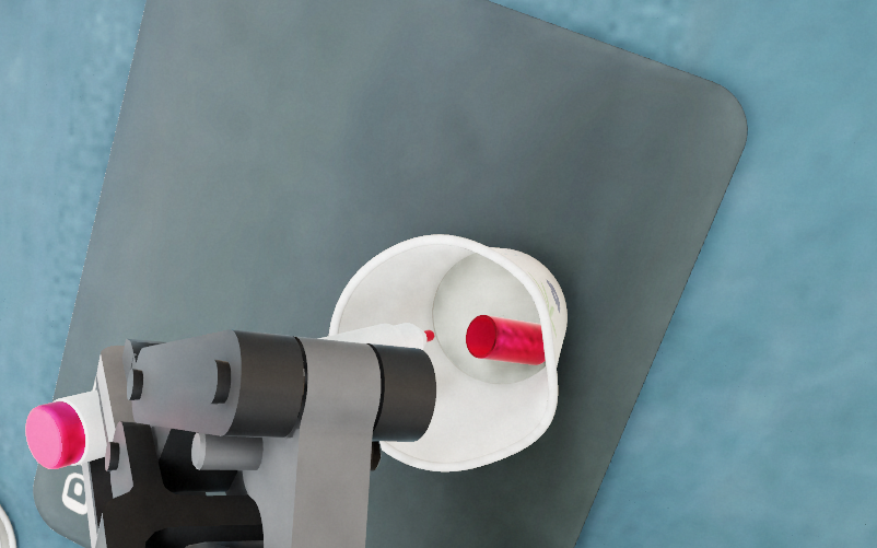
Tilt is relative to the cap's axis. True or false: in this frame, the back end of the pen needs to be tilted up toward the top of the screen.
True
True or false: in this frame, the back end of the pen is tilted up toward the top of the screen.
False
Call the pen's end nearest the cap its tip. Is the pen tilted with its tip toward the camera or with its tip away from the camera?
It's tilted 14° with its tip away from the camera.
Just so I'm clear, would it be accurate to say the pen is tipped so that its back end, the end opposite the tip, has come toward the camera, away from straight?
Yes
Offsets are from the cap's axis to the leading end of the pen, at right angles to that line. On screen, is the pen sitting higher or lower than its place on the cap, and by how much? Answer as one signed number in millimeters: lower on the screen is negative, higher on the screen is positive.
-2 mm
